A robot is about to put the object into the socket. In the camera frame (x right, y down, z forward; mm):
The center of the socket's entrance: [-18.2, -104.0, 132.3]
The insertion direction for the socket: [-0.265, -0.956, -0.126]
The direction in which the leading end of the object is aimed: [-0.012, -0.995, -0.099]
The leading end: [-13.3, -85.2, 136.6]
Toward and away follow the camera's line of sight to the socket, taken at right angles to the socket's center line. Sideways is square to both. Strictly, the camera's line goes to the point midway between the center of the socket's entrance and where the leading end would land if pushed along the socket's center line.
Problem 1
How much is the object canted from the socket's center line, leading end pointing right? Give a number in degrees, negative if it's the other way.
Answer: 15
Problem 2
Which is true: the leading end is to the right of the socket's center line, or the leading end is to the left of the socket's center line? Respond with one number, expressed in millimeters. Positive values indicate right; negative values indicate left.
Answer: -0.4
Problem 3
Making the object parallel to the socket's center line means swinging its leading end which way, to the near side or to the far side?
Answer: Near side
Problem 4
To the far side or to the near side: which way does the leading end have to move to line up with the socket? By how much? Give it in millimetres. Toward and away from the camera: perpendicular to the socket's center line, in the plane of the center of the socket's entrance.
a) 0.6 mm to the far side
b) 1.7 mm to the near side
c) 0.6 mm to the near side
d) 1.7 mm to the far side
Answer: b
